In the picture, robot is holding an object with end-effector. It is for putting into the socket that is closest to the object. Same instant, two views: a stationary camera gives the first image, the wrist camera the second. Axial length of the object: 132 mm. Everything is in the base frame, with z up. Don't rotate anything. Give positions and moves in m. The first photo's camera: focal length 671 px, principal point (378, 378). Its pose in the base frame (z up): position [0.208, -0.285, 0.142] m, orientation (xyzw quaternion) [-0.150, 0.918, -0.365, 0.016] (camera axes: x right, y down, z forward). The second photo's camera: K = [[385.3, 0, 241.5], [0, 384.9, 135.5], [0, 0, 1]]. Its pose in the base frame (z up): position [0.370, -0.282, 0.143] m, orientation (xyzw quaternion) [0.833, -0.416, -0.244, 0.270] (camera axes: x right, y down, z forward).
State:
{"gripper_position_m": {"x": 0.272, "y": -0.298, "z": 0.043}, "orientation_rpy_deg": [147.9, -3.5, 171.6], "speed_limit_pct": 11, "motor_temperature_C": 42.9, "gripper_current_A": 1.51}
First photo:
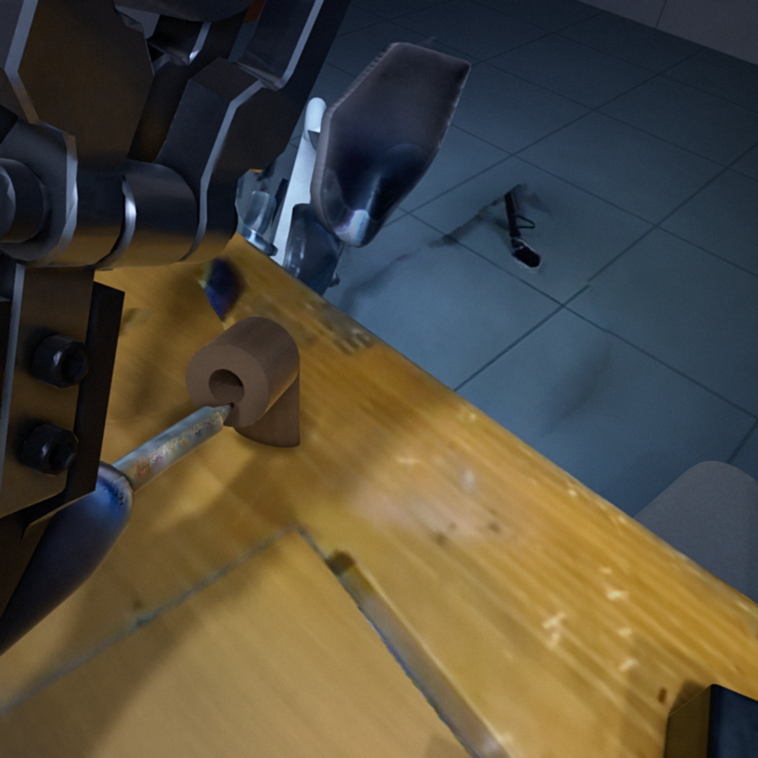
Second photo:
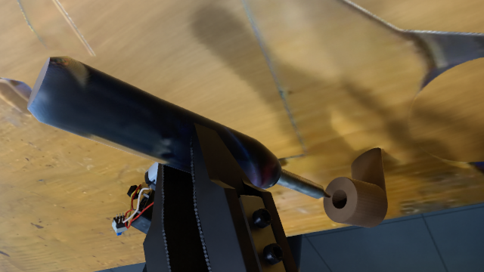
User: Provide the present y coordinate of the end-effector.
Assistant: -0.298 m

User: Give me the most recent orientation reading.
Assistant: [147.9, -3.5, 171.6]
